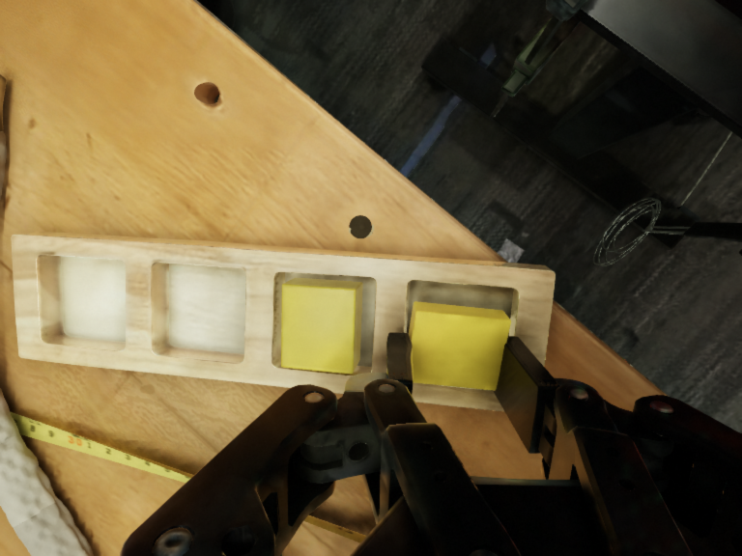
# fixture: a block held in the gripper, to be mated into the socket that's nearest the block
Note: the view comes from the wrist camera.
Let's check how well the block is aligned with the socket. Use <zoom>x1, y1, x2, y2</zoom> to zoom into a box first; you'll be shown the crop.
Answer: <zoom>360, 190, 560, 390</zoom>
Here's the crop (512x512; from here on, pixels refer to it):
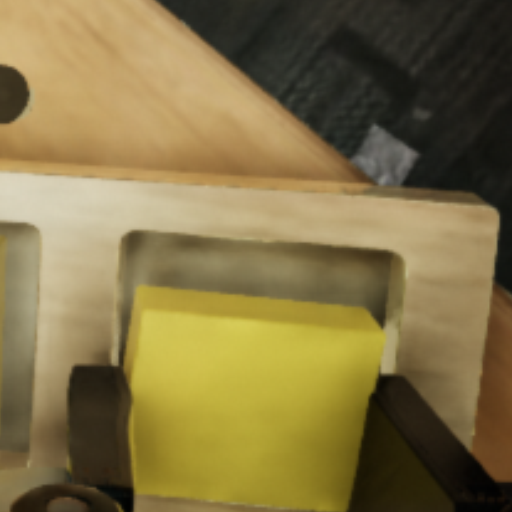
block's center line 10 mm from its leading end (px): (247, 413)
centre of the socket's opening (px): (249, 373)
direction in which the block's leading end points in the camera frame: [0.00, -0.27, 0.96]

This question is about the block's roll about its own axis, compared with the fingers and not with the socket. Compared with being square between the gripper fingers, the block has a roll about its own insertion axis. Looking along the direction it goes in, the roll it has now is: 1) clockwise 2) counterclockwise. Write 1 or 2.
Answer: 1

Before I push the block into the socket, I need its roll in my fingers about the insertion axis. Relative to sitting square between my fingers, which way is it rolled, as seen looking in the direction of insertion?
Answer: Clockwise
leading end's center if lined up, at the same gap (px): (250, 380)

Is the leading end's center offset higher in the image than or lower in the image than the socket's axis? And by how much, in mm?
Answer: lower, 0.5 mm

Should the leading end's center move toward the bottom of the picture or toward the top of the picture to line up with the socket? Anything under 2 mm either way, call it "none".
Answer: none

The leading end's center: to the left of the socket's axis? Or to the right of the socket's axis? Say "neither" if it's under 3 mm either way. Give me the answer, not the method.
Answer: neither
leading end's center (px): (234, 383)

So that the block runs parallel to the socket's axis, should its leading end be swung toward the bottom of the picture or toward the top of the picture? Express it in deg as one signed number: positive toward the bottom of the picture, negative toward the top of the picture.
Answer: 8
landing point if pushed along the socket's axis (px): (234, 376)

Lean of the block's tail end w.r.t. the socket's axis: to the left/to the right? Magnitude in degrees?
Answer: right, 8°

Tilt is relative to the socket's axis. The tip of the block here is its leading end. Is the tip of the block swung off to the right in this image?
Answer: No.

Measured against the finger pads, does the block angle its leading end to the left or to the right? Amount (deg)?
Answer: 0°

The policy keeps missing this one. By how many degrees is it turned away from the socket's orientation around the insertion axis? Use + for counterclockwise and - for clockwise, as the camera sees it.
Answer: -3°

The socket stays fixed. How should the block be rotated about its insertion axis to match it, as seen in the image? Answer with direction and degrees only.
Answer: counterclockwise 3 degrees
